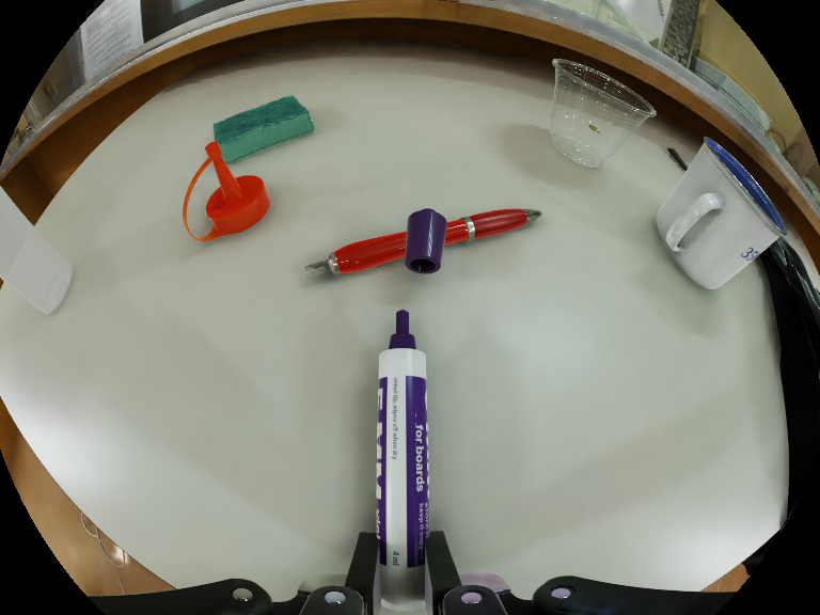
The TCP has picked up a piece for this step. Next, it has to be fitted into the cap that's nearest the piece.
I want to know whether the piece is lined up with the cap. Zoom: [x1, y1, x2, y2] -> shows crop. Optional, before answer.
[300, 220, 480, 400]
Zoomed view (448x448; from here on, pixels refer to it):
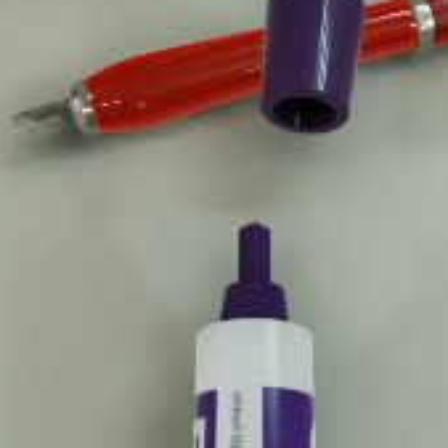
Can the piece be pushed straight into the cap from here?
No. Swing the piece's tail end 6.7 degrees left and 5.9 degrees to the far side, pivoting on its leading end. Move the piece 6.0 mm right and 3.1 mm to the far side. Then guide it straight in.
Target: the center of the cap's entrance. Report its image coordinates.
(304, 113)
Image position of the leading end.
(254, 220)
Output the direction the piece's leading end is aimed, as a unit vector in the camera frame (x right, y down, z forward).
[-0.01, -0.89, 0.46]
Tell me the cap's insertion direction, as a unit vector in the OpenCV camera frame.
[0.11, -0.92, 0.37]
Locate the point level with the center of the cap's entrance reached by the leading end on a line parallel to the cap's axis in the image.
(270, 100)
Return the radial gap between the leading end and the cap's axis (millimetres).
6.7
